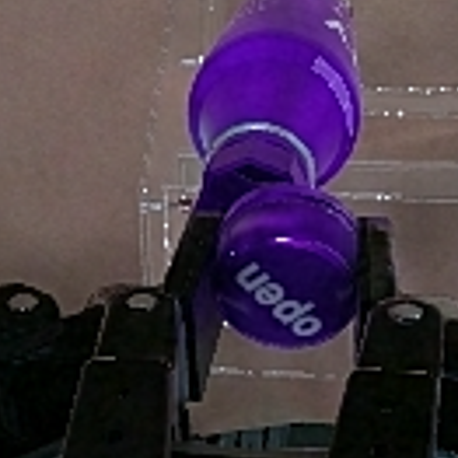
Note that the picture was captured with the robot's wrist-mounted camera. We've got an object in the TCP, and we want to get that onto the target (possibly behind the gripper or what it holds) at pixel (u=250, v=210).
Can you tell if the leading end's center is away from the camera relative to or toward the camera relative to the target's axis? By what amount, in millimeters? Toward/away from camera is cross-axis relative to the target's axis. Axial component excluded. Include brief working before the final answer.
Leading end at (291, 244), target at (250, 210)
Gap along the axis ≈ 7.7 mm
Pushed straight on, it lands at (293, 227)
Its miss has a component of 9.2 px away from the camera
Scale that way ≈ 4.22 px/mm
Offset = 9.2 / 4.22 = 2.2 mm
So: Away, 2.2 mm
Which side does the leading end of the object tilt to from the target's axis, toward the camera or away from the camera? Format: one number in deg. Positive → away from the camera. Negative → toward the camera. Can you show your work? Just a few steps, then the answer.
If it were straight, the object would be seen about 28° from end-on
It's seen about 36° from end-on
Its rear end leans 36 - 28 = 8° away from the camera, so its leading end points toward the camera
So: -8
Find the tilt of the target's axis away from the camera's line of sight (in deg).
26°
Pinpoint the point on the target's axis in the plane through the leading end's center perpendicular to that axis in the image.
(247, 226)
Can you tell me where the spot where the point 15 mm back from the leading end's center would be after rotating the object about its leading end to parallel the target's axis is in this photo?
(287, 280)
